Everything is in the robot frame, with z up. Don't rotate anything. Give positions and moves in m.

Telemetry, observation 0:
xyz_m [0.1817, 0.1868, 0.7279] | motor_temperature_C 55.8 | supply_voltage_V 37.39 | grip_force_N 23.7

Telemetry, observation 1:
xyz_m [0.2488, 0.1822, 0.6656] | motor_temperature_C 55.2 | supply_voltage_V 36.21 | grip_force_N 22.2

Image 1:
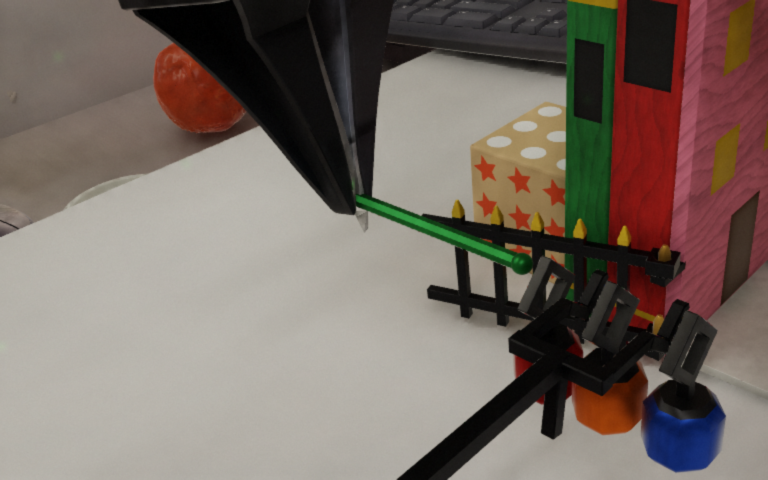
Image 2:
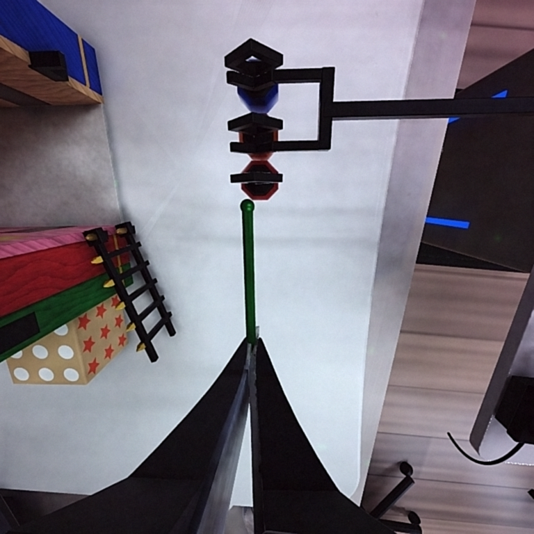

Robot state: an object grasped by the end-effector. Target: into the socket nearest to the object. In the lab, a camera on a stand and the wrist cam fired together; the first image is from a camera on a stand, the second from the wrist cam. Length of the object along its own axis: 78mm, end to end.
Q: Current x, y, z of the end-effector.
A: [0.2488, 0.1822, 0.6656]
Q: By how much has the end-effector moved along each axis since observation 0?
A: [0.0671, -0.0046, -0.0623]
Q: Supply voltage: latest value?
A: 36.21 V
